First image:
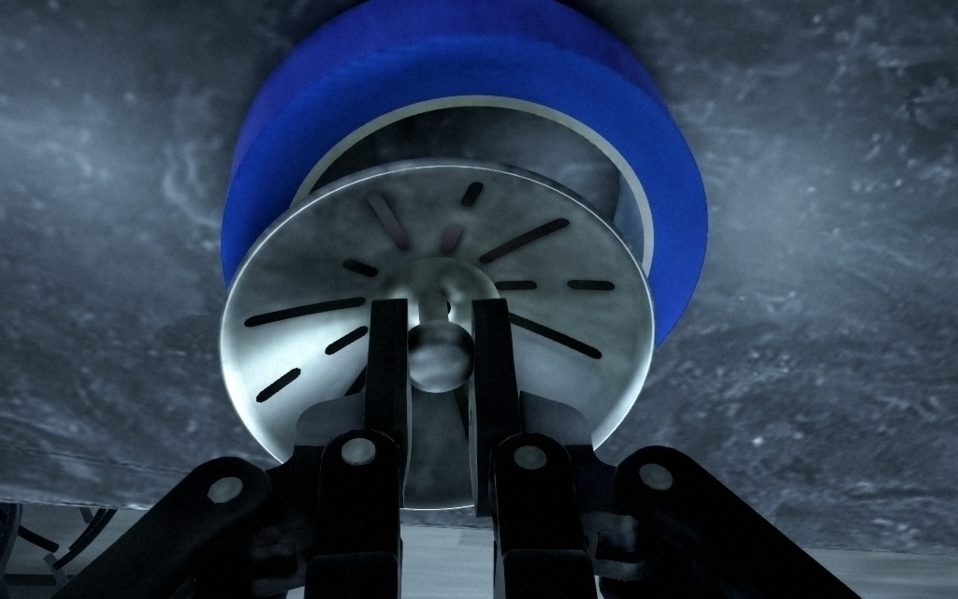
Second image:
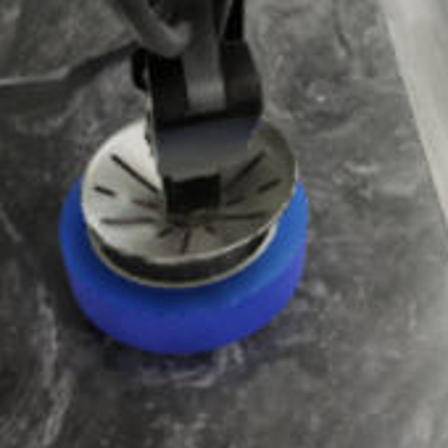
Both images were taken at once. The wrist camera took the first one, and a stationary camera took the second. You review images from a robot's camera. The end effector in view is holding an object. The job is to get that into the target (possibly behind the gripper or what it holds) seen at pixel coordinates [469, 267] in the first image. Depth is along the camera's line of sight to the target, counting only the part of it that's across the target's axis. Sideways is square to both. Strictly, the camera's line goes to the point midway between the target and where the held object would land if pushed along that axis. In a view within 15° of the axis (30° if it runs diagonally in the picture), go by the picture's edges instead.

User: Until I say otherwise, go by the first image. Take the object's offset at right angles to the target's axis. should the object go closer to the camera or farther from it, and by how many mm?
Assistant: closer to the camera, 3 mm

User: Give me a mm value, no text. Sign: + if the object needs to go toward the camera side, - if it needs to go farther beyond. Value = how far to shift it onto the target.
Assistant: 3

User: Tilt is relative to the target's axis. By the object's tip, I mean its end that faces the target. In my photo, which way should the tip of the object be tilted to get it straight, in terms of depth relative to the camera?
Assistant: Toward the camera

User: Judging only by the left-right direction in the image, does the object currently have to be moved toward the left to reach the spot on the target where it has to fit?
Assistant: No

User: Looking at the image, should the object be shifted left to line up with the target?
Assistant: No
